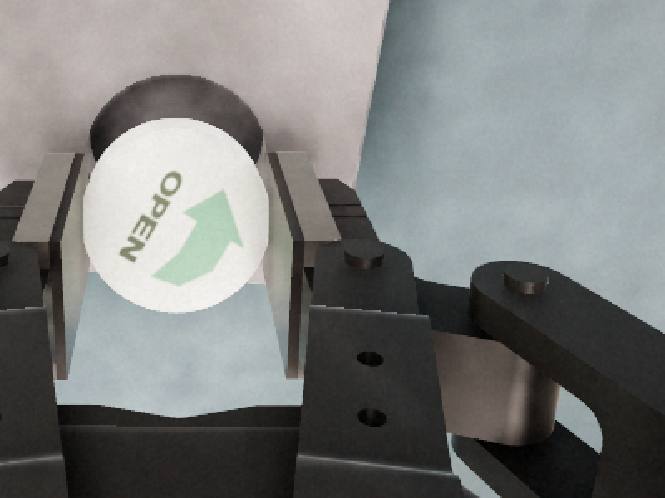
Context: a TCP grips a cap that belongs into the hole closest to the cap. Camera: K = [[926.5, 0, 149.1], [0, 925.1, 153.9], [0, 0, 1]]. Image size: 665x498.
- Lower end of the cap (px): (175, 206)
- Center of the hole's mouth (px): (175, 158)
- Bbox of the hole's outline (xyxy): [86, 74, 266, 234]
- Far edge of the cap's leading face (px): (174, 292)
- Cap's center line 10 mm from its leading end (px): (175, 217)
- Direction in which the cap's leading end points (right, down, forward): [0.02, -0.14, 0.99]
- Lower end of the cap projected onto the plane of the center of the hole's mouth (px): (175, 187)
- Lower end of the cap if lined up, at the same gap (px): (175, 175)

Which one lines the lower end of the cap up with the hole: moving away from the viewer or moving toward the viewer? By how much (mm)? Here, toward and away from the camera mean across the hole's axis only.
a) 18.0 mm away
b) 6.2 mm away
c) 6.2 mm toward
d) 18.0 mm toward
c

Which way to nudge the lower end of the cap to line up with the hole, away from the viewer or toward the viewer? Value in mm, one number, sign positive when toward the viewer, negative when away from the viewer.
6.2

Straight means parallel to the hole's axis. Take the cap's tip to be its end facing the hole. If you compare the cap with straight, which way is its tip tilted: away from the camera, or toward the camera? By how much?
Away from the camera, 19 degrees

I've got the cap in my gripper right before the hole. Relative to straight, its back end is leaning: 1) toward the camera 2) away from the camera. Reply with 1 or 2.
1
